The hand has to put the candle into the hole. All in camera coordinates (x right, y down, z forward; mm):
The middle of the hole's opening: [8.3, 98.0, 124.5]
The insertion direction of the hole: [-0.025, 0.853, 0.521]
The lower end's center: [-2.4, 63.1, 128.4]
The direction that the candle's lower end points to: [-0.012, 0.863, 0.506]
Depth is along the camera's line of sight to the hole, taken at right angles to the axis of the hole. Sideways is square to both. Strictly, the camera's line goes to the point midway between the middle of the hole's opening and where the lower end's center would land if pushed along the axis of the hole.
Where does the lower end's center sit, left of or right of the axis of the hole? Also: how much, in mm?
left, 13.4 mm
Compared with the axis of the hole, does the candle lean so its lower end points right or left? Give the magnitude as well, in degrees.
right, 1°
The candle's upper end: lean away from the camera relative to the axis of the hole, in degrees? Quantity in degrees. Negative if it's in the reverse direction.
1
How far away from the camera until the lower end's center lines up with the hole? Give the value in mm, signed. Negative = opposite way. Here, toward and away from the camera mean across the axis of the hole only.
-20.4
